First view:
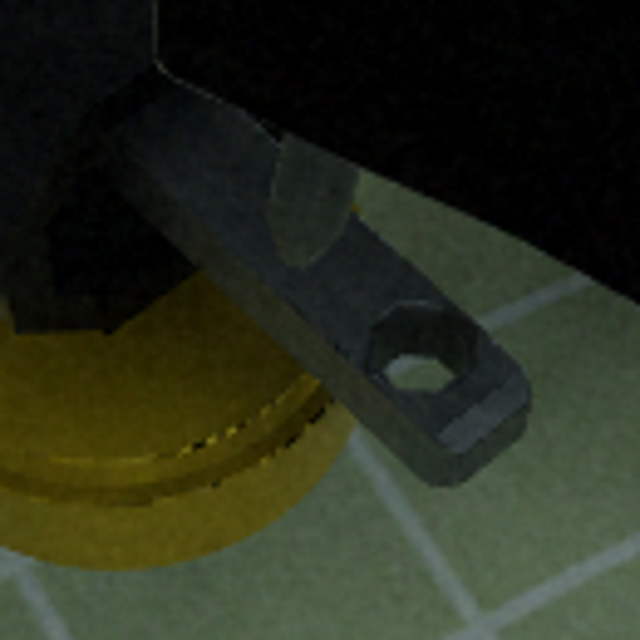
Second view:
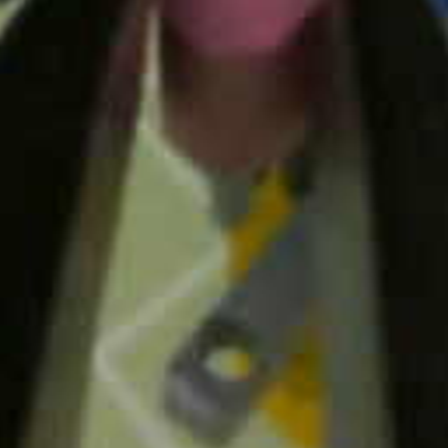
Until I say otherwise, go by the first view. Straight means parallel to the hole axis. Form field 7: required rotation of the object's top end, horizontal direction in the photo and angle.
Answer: Left, 7°
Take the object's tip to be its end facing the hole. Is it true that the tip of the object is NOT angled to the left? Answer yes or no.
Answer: no
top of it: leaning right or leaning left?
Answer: right
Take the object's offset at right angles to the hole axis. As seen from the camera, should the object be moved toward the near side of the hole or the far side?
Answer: near
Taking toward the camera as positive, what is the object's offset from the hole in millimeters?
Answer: -1 mm
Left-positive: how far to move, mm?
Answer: -9 mm
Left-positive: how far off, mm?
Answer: 9 mm
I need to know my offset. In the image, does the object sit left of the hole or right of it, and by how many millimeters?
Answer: Left of it, 9 mm
